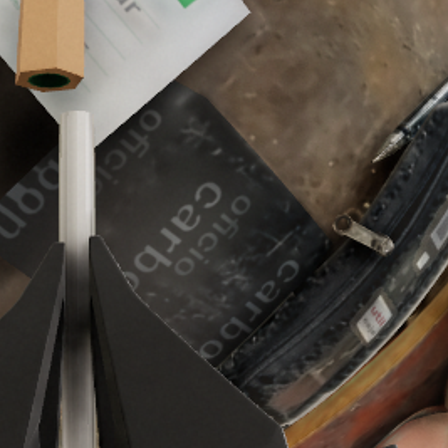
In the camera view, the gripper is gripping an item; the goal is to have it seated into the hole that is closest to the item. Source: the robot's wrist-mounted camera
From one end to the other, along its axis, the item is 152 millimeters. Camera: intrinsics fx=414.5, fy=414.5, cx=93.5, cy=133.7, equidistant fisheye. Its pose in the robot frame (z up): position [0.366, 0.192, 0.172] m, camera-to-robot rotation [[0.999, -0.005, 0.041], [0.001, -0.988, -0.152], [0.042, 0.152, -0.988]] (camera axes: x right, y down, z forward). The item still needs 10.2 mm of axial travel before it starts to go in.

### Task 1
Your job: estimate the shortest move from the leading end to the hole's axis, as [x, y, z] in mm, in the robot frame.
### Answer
[-8.3, 0.8, 2.0]
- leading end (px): x=77, y=115
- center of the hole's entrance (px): x=49, y=80
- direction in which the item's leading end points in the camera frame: [-0.01, -0.97, 0.24]

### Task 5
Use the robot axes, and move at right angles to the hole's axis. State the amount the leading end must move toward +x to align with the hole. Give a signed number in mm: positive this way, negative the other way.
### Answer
-8.3
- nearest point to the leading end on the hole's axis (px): x=48, y=113

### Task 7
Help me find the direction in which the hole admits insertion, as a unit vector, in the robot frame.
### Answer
[0.00, 0.93, -0.37]
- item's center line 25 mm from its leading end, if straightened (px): x=77, y=200

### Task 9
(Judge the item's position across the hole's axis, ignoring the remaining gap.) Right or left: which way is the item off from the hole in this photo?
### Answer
It's off to the right.

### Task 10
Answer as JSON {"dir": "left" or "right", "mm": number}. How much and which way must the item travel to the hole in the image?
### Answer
{"dir": "left", "mm": 8.4}

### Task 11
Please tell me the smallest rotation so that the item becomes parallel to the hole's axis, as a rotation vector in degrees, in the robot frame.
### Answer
[0, 0, 0]

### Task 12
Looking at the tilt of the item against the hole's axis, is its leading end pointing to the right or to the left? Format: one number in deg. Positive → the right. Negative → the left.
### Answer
0.4
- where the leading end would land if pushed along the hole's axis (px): x=76, y=83
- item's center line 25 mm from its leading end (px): x=76, y=200

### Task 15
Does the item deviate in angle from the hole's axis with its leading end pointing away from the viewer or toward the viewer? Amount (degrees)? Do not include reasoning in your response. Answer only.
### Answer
away, 0.4°
